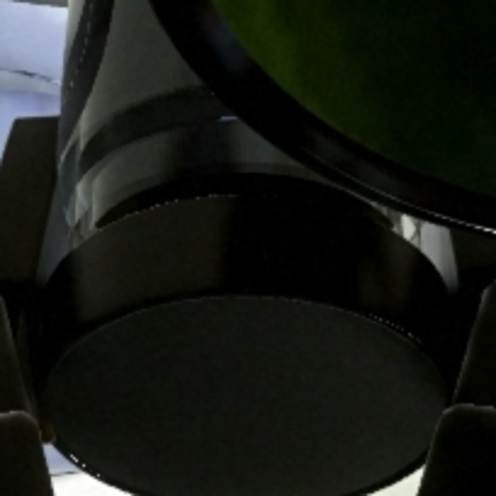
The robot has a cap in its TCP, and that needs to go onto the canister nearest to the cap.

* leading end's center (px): (244, 322)
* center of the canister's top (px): (243, 218)
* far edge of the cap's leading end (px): (244, 428)
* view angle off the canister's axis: 58 degrees
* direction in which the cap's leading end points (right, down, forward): [0.05, -0.77, 0.63]
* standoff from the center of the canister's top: 13 mm
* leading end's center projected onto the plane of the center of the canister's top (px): (244, 221)
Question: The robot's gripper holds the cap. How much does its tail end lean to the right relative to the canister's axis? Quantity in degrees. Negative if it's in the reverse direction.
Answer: 0
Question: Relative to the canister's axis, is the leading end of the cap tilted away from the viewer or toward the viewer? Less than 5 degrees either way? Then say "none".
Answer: away
